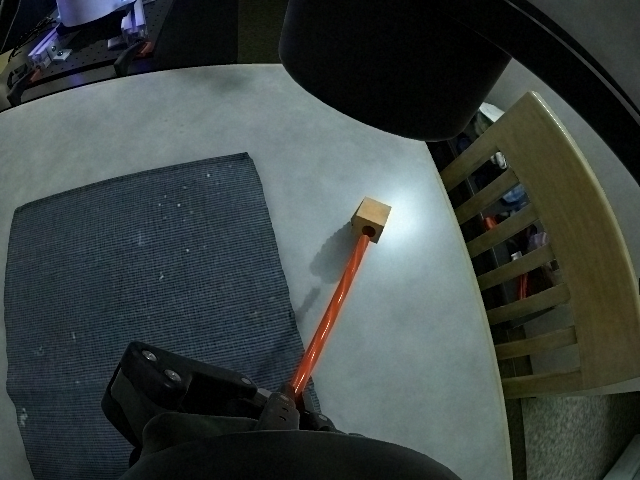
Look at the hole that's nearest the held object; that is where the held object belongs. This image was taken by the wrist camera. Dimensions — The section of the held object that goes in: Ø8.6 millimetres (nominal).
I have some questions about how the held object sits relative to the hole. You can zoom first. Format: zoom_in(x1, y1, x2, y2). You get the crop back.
zoom_in(310, 190, 410, 290)
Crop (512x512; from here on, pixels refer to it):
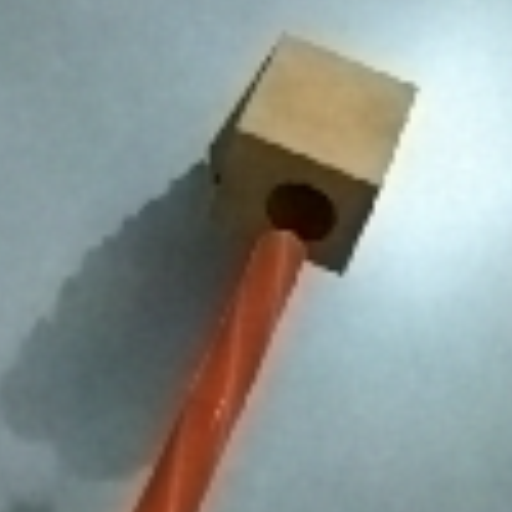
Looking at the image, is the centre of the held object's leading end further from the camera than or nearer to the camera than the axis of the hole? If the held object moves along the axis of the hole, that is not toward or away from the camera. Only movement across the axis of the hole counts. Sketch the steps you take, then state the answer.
Leading end at (282, 248), hole at (301, 212)
Gap along the axis ≈ 12.9 mm
Pushed straight in, it lands at (302, 202)
Its miss has a component of 9.2 px nearer to the camera
Scale that way ≈ 4.17 px/mm
Offset = 9.2 / 4.17 = 2.2 mm
Answer: nearer
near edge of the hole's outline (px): (312, 186)
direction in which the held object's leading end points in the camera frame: [0.37, -0.61, 0.70]
